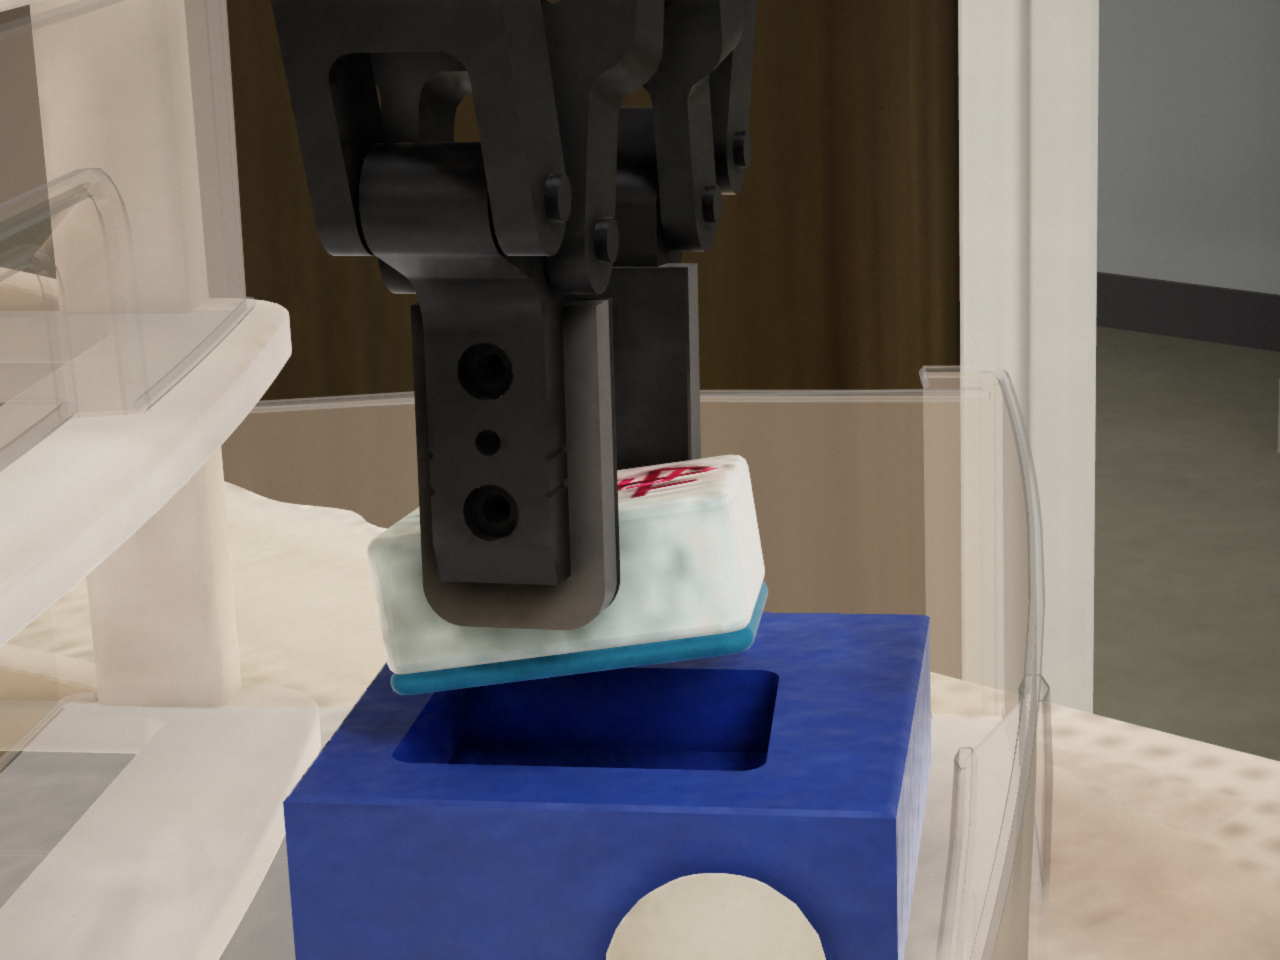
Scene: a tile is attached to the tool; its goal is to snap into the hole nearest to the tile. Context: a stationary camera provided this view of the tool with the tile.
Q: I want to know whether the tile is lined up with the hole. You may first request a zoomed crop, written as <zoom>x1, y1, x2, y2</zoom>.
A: <zoom>200, 290, 870, 960</zoom>
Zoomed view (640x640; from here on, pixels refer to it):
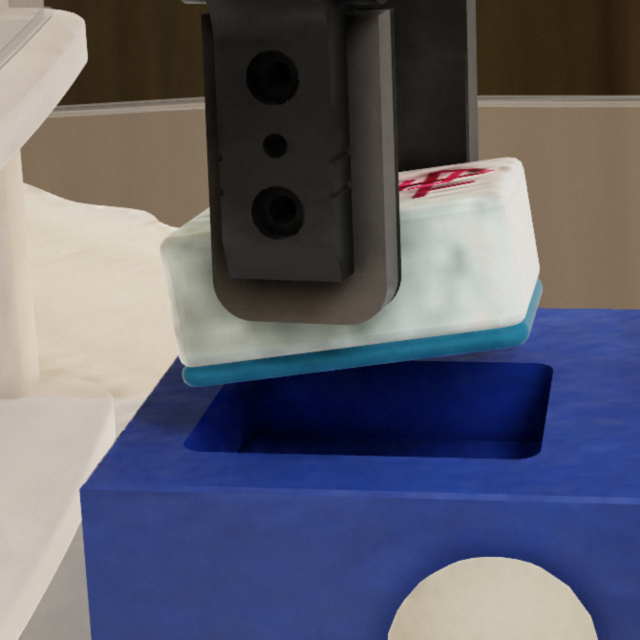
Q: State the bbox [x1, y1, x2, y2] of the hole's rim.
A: [178, 357, 565, 459]
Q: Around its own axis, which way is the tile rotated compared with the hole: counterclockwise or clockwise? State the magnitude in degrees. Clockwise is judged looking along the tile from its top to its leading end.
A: 0 deg
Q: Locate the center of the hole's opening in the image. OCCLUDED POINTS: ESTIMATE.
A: (380, 405)
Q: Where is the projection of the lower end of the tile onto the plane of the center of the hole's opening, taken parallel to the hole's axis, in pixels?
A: (378, 404)
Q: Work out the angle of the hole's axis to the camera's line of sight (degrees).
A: 69
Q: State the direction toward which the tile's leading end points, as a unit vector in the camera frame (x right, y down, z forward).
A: [0.16, 0.98, 0.14]
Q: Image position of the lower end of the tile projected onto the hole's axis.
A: (377, 340)
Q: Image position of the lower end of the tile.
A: (375, 339)
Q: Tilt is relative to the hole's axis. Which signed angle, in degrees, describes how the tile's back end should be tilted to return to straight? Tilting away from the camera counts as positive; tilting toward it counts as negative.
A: -8°
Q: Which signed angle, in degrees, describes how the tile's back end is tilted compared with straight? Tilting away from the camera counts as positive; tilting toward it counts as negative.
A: +8°
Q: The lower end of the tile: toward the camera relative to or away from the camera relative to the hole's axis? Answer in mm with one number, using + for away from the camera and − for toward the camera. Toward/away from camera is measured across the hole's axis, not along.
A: 0.5
